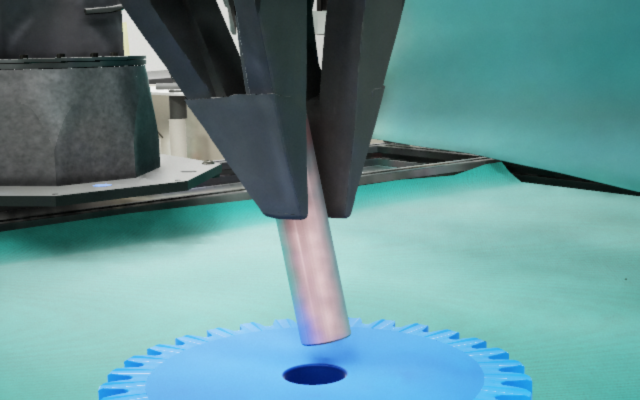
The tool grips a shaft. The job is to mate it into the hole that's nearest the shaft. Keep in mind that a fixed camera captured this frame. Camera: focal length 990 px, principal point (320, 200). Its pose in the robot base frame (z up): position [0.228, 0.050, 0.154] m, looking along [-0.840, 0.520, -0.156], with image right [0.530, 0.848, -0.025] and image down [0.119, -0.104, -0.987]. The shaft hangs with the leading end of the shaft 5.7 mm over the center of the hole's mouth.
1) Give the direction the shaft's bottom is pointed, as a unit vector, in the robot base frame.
[0.20, 0.08, -0.98]
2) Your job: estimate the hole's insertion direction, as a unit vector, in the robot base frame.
[0.00, 0.00, -1.00]
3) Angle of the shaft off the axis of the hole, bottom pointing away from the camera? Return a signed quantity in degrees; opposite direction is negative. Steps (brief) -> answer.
Bottom at (326, 339)
20 mm back along its center line: (309, 256)
If it were straight, that would be at (324, 256)
The difference has a component of 2.3 px away from the camera
At about 0.91 px/mm, that's 2.3 / 0.91 = 2.5 mm
Its top leans asin(2.5 / 20) = 7° that way, so its bottom points towards the camera
Final answer: -7
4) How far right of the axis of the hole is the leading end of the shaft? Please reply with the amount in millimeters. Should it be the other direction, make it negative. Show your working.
Bottom at (326, 339), hole at (314, 373)
Gap along the axis ≈ 5.7 mm
Pushed straight in, it lands at (327, 362)
Its miss has a component of 12.6 px right
Scale that way ≈ 4.3 px/mm
Offset = 12.6 / 4.3 = 2.9 mm
Final answer: 2.9
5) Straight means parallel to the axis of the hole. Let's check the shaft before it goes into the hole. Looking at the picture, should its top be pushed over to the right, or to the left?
Right
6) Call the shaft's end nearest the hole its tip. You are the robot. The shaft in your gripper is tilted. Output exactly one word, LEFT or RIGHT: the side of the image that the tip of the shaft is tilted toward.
RIGHT
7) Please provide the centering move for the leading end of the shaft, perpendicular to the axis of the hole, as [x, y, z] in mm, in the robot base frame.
[4.9, -6.4, 0.0]
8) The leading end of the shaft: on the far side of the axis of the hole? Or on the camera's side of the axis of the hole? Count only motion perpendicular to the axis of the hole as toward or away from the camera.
Far side
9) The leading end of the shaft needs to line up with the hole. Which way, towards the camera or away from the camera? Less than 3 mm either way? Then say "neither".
Towards
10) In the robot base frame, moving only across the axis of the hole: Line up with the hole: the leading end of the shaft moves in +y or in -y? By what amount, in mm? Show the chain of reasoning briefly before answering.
Move right ≈ -2.9 mm, along [0.52, 0.85, 0.00]
Move away from the camera ≈ -7.5 mm, along [-0.85, 0.52, 0.00]
y: -2.9 × 0.85 + -7.5 × 0.52 = -6.4 mm
Final answer: 6.4 mm -y
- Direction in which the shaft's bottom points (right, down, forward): [0.20, 0.98, 0.03]
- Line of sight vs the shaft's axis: 81°
